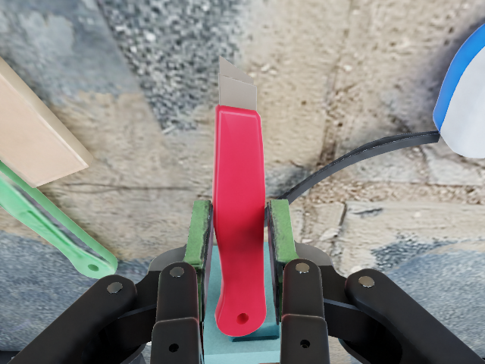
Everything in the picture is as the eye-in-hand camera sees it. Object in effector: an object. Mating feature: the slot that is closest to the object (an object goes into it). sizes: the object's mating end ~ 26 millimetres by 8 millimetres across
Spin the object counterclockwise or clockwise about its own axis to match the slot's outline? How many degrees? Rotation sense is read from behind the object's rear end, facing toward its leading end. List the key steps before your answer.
Across its leading end, its midline runs from [229, 333] to [252, 329]
Matched to the slot, that would run from [229, 331] to [252, 331]
So it's rolled about 13° counterclockwise
Answer: 13° clockwise
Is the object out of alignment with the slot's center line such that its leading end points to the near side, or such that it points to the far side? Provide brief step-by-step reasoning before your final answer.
If it were straight, the object would be seen about 26° from end-on
It's seen about 39° from end-on
Its rear end leans 39 - 26 = 13° to the far side, so its leading end points to the near side
Answer: Near side
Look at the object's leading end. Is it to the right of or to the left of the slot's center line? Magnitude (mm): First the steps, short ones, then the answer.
Leading end at [241, 331], slot at [253, 332]
Gap along the axis ≈ 2.9 mm
Pushed straight in, it lands at [241, 333]
Its miss has a component of 12.4 px left
Scale that way ≈ 1.9 px/mm
Offset = 12.4 / 1.9 = 6.5 mm
Answer: 6.5 mm left
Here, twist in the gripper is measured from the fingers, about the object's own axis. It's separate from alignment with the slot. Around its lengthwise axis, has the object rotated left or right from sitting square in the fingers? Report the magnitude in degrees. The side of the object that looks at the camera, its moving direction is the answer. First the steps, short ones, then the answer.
Across its leading end, its midline runs from [229, 333] to [252, 329]
Square in the fingers, that would run from [229, 331] to [252, 331]
So it's rolled about 13° right
Answer: 13° right
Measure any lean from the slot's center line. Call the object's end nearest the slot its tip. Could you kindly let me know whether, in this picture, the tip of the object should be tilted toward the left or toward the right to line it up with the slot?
The tip should be tilted toward the right.
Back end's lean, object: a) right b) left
a
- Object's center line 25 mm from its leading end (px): [240, 296]
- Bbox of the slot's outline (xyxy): [228, 321, 280, 342]
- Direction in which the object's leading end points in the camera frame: [0.02, 0.87, 0.49]
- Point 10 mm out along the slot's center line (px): [252, 323]
